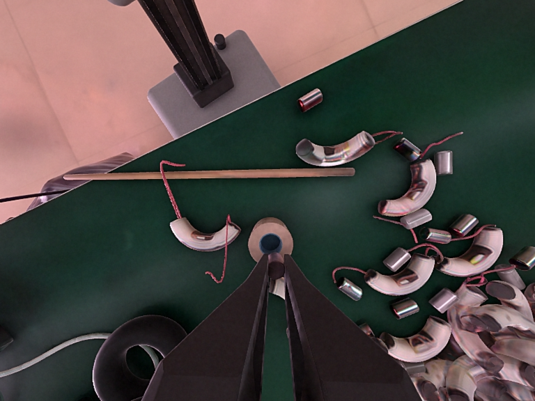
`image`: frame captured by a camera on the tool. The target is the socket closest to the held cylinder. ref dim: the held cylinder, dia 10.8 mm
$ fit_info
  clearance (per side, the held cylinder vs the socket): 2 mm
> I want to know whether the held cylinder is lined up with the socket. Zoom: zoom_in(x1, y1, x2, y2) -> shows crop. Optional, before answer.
zoom_in(220, 210, 320, 310)
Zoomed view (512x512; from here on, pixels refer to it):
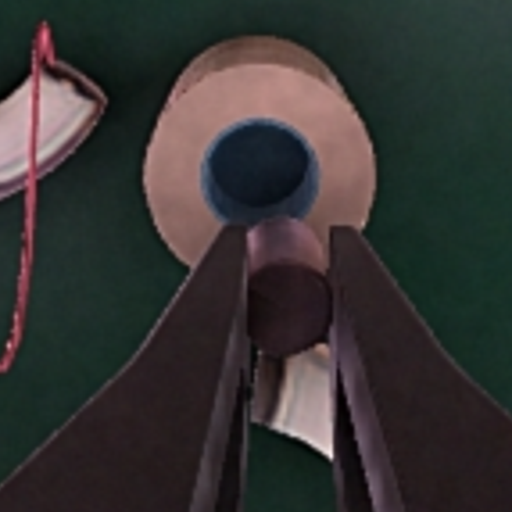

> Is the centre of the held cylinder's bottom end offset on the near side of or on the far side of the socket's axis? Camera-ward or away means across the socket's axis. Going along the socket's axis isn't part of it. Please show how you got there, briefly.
Leading end at [281, 255], socket at [260, 177]
Gap along the axis ≈ 4.4 mm
Pushed straight in, it lands at [279, 244]
Its miss has a component of 68.5 px to the far side
Scale that way ≈ 7.29 px/mm
Offset = 68.5 / 7.29 = 9.4 mm
Answer: far side
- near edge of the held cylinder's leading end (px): [277, 214]
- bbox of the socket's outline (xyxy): [206, 123, 314, 230]
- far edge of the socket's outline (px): [264, 231]
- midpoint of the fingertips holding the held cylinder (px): [289, 264]
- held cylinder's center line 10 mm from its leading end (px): [283, 282]
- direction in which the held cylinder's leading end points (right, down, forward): [0.01, 0.01, 1.00]
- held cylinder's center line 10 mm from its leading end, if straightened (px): [284, 284]
